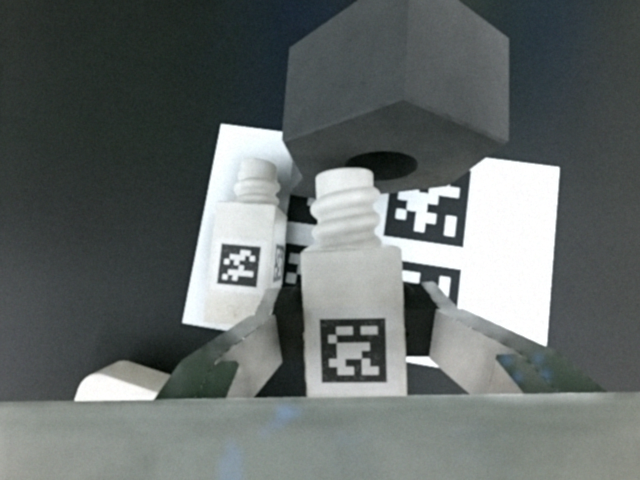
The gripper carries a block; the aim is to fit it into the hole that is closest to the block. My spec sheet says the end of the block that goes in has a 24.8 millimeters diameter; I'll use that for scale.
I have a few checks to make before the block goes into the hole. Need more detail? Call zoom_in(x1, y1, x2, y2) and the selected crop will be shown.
zoom_in(170, 90, 520, 440)
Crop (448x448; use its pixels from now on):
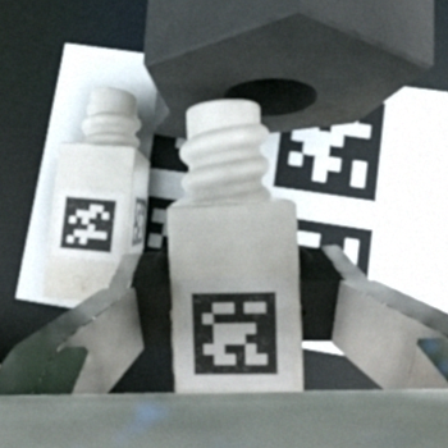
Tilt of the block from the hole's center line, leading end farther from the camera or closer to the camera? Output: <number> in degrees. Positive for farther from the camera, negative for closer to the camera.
-7
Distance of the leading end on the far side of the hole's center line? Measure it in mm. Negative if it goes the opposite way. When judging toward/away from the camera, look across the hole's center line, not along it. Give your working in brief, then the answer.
Leading end at [222, 109], hole at [267, 100]
Gap along the axis ≈ 4.0 mm
Pushed straight in, it lands at [223, 95]
Its miss has a component of 4.5 px closer to the camera
Scale that way ≈ 1.46 px/mm
Offset = 4.5 / 1.46 = 3.1 mm
So: -3.1
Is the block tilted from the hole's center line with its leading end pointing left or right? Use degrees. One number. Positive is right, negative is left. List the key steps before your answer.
Leading end at [222, 109]
50 mm back along its center line: [230, 286]
If it were straight, that would be at [210, 292]
The difference has a component of 17.7 px right
At about 3.67 px/mm, that's 17.7 / 3.67 = 4.8 mm
Its tail end leans asin(4.8 / 50) = 6° that way, so its leading end points left
So: -6
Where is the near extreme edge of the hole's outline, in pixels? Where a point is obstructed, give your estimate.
[273, 78]
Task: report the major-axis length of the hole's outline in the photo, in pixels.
96
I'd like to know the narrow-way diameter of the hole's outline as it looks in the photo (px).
38
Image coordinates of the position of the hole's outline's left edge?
[221, 100]
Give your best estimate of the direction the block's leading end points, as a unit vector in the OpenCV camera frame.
[-0.05, -1.00, -0.03]
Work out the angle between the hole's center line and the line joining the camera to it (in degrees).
67
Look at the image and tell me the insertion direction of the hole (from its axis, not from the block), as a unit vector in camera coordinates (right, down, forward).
[0.07, -0.99, 0.08]
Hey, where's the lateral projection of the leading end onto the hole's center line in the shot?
[267, 113]
